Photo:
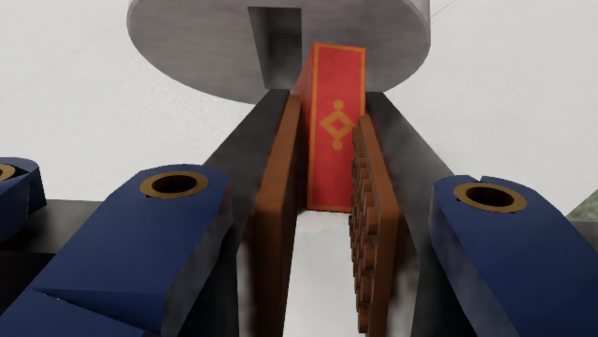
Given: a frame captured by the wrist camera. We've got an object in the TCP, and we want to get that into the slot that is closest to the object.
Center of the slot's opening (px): [279, 56]
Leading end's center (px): [317, 87]
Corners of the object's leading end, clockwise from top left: [313, 40], [366, 47], [319, 118], [282, 114]
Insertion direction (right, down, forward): [0.04, -0.97, 0.23]
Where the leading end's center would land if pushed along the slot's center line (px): [318, 38]

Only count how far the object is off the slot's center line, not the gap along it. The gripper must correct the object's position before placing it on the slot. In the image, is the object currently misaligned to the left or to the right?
To the right

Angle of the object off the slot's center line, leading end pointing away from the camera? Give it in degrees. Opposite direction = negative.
-1

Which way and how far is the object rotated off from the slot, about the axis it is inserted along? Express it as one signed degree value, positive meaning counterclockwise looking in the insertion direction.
-10°

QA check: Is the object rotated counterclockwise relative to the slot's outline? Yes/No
No

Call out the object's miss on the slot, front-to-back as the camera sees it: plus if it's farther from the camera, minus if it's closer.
-10.0 mm
